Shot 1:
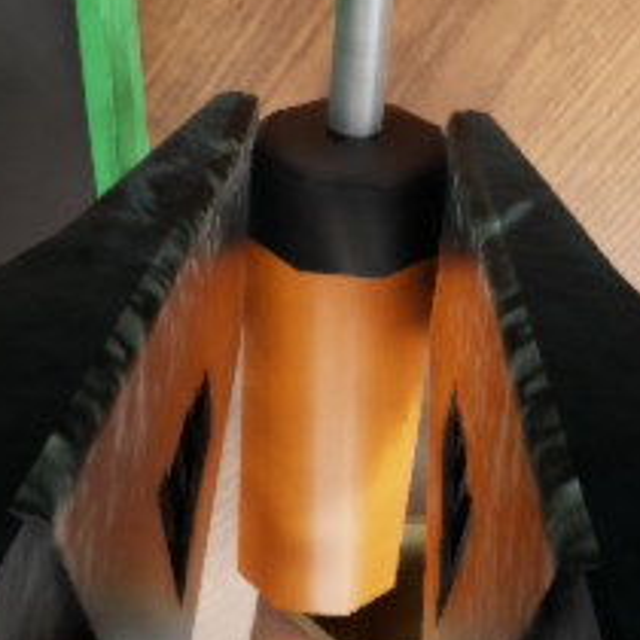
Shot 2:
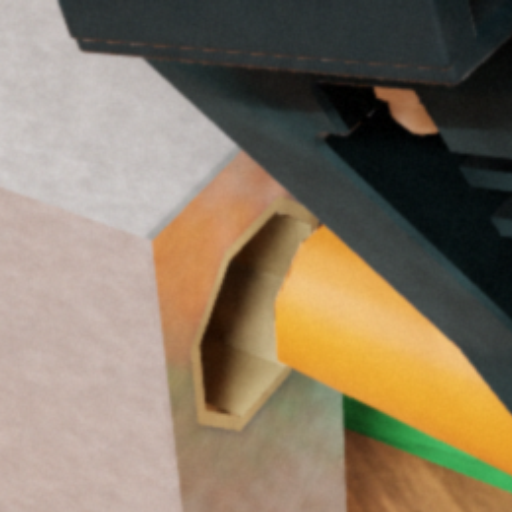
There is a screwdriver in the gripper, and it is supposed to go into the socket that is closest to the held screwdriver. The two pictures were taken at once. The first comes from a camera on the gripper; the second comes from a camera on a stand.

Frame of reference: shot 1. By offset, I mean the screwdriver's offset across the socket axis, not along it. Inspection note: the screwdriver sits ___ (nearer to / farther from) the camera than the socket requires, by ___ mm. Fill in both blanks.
Farther from, 3.0 mm
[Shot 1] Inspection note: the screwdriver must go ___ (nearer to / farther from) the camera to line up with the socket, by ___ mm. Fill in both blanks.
Nearer to, 3.0 mm
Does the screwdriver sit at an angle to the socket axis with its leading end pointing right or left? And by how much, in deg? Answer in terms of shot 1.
Left, 6°
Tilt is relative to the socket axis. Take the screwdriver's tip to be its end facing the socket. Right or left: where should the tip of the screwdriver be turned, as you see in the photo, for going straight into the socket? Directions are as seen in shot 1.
right
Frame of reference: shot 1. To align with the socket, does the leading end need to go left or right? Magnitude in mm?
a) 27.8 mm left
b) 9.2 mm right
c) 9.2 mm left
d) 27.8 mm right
b
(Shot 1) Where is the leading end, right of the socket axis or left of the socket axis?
Left
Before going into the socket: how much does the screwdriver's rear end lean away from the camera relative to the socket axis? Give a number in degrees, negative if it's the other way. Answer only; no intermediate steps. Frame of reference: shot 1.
1
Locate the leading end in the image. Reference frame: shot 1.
(317, 563)
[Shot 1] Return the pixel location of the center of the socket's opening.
(397, 586)
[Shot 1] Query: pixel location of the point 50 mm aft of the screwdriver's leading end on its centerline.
(346, 225)
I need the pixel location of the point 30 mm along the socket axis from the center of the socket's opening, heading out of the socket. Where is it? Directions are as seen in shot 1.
(395, 411)
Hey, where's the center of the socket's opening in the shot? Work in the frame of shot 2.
(259, 316)
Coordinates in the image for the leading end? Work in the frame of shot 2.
(320, 284)
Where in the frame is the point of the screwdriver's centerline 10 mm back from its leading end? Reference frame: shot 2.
(397, 320)
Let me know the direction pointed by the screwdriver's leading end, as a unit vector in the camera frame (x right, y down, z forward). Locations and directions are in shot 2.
[-0.75, -0.39, 0.54]
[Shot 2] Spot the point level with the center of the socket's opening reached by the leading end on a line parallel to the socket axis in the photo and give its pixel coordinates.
(306, 280)
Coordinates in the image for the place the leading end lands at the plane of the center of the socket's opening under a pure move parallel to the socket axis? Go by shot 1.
(318, 571)
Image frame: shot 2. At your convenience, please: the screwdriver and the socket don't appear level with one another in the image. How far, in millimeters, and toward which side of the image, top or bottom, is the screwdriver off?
Toward the top, 5.3 mm
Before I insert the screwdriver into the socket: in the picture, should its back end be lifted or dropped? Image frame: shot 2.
Lifted
